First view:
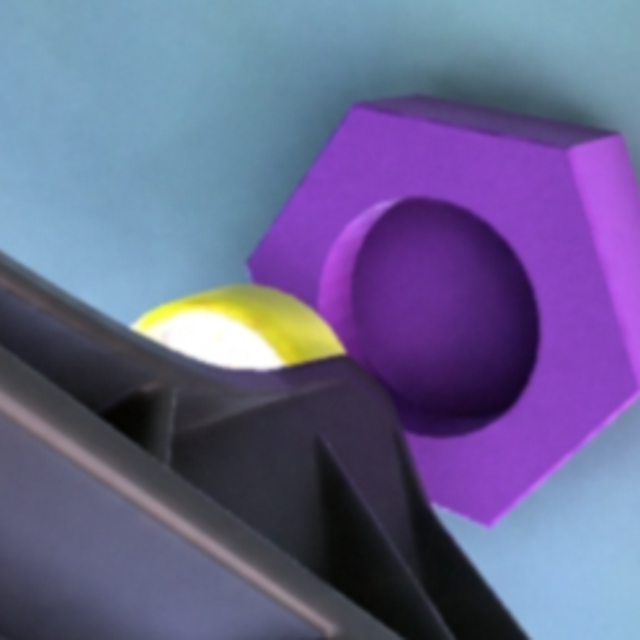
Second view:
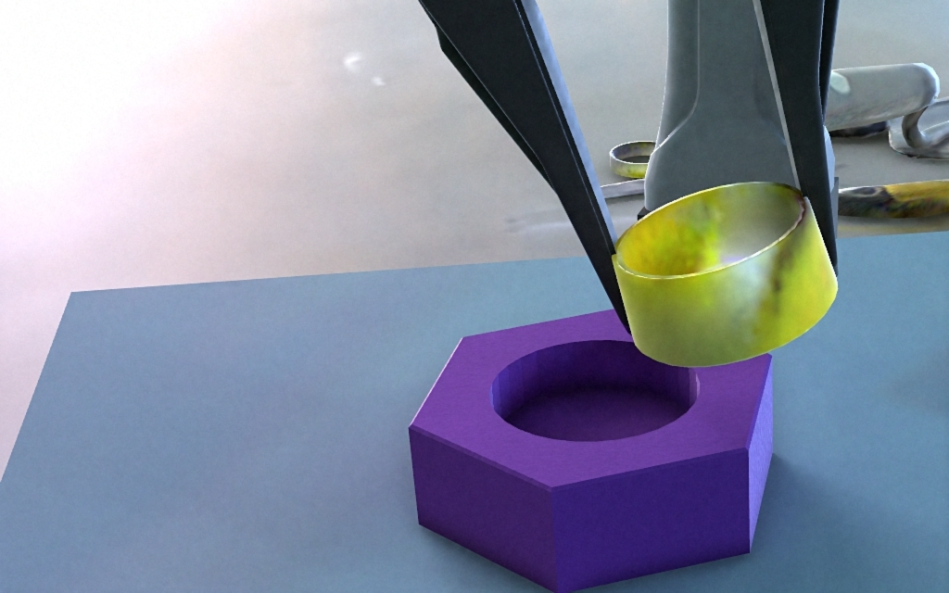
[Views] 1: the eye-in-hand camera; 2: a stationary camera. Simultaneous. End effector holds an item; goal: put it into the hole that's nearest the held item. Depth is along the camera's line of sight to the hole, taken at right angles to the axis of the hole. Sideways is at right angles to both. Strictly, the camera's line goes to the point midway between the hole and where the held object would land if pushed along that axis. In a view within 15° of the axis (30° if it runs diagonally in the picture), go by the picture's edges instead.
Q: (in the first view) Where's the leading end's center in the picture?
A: (251,398)

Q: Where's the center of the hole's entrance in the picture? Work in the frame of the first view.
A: (421,320)

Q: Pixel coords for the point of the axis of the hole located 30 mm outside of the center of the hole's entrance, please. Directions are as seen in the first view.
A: (319,370)

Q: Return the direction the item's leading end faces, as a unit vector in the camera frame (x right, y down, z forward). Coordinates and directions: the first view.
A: [0.42, -0.17, 0.89]

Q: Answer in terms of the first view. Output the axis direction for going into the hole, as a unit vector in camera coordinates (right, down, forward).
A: [0.60, -0.28, 0.75]

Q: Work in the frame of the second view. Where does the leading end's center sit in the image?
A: (735,313)

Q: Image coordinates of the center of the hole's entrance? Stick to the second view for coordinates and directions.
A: (594,388)

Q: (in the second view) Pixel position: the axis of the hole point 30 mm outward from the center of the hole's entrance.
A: (586,244)

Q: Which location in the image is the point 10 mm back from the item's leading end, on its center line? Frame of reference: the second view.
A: (720,266)

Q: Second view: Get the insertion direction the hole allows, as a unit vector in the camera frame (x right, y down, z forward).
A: [0.08, 0.90, 0.43]

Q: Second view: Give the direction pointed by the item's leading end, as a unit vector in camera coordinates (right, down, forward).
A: [0.32, 0.86, 0.40]

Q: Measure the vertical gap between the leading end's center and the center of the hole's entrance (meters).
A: 0.0155

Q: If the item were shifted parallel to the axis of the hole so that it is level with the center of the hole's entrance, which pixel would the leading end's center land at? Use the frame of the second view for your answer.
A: (736,387)

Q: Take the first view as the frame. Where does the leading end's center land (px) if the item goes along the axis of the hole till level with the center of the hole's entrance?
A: (303,373)

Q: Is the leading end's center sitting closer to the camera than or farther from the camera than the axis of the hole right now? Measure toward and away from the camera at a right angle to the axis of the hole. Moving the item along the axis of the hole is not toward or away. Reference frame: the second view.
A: Closer

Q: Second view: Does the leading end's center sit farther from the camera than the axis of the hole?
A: No
